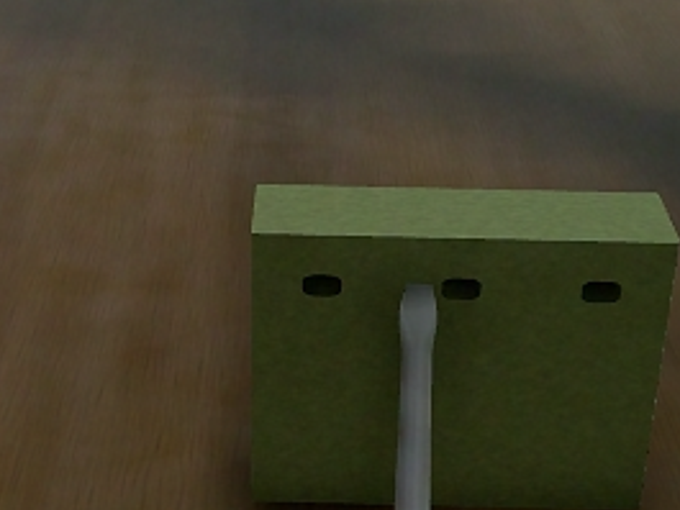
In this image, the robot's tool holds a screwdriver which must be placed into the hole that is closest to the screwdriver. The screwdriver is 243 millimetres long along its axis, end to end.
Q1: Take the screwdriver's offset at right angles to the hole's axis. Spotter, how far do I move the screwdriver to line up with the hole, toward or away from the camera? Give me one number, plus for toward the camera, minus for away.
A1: -4.1 mm

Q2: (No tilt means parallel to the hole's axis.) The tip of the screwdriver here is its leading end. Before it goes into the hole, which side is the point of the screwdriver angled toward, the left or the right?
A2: It's angled toward the right.

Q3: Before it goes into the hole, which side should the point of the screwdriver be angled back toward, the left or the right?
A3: It should be angled back toward the left.

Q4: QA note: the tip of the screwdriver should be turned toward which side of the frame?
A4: Left

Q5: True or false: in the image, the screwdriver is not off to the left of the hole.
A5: False

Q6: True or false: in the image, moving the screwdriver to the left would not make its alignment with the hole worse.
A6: False

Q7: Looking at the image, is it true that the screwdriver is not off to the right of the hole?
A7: Yes
